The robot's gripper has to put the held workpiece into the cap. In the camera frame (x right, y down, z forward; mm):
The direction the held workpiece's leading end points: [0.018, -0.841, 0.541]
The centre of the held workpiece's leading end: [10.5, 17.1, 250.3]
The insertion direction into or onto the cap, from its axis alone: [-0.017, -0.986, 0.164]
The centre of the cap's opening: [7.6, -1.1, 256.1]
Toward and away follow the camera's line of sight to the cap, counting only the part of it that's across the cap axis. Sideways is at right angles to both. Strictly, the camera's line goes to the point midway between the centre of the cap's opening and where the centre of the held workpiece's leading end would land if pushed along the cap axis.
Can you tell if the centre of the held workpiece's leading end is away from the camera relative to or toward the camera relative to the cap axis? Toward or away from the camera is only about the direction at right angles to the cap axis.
toward
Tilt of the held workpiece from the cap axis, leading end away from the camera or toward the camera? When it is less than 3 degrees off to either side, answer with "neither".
away
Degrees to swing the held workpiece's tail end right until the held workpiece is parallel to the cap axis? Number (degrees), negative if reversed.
+1
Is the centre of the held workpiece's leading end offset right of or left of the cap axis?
right
